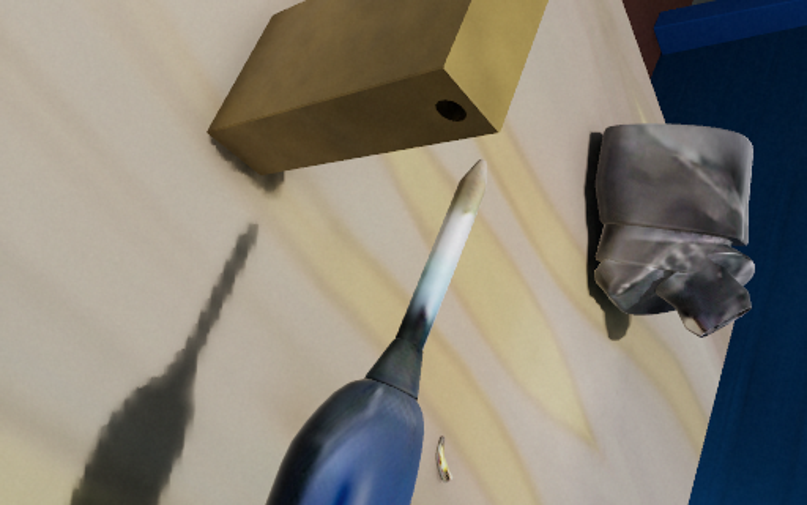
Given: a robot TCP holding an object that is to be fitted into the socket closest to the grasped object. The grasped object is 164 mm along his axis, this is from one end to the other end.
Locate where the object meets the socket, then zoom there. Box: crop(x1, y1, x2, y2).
crop(370, 0, 620, 250)
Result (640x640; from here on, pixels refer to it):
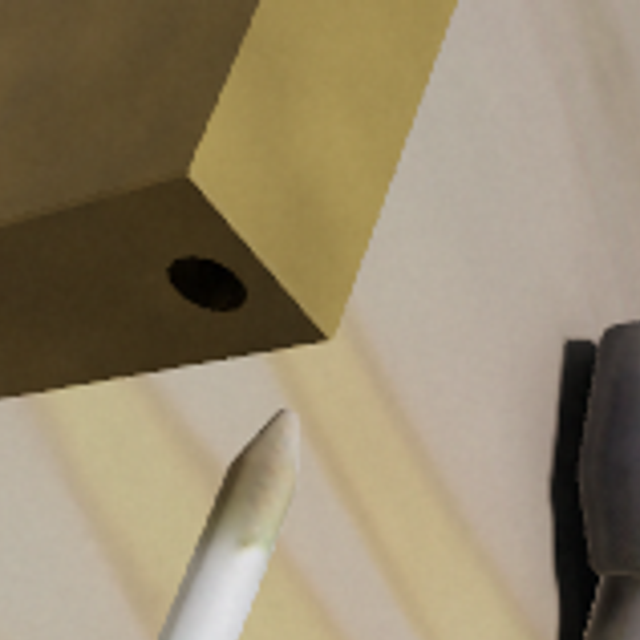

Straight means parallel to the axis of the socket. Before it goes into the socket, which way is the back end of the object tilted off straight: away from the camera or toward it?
The back end is tilted 3° away from the camera.

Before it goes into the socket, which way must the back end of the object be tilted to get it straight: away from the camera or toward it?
The back end must be tilted 3° toward the camera.

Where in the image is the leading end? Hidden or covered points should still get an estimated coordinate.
[288, 412]

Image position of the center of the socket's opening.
[207, 284]

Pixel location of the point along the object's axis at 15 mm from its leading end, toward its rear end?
[226, 575]

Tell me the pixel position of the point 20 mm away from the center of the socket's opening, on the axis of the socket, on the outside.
[124, 488]

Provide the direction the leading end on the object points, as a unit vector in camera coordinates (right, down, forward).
[0.35, -0.88, 0.33]

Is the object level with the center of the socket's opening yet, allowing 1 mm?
no

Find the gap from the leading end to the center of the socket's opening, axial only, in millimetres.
8

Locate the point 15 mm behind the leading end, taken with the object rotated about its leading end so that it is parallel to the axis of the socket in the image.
[229, 571]

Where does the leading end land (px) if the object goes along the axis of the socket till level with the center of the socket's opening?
[319, 328]

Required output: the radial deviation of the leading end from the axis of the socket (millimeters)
10
